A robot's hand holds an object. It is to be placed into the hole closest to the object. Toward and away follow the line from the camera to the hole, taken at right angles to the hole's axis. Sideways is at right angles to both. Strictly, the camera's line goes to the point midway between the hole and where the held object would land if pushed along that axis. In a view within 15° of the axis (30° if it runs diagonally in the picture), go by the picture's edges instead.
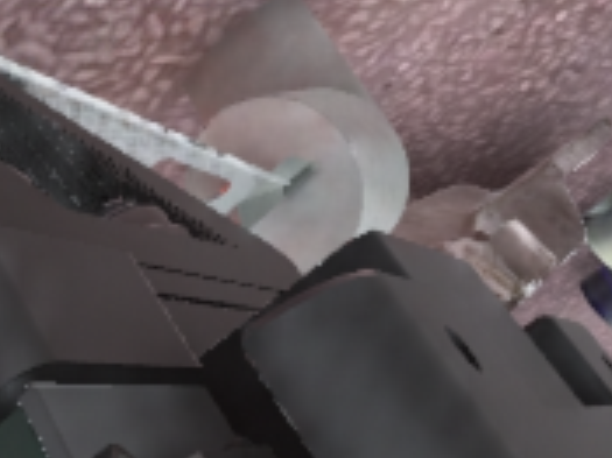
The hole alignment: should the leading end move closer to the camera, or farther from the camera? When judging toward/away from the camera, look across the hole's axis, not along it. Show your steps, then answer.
Leading end at (244, 207), hole at (271, 189)
Gap along the axis ≈ 6.9 mm
Pushed straight in, it lands at (256, 203)
Its miss has a component of 18.4 px farther from the camera
Scale that way ≈ 4.45 px/mm
Offset = 18.4 / 4.45 = 4.1 mm
Final answer: closer
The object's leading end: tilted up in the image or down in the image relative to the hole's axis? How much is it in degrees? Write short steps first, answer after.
Leading end at (244, 207)
30 mm back along its center line: (182, 185)
If it were straight, that would be at (186, 227)
The difference has a component of 40.8 px up in the image
At about 5.46 px/mm, that's 40.8 / 5.46 = 7.5 mm
Its rear end leans asin(7.5 / 30) = 14° that way, so its leading end points down in the image
Final answer: 14° down
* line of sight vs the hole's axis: 21°
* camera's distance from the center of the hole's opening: 27.4 cm
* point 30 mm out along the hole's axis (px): (216, 207)
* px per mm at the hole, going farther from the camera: 4.5
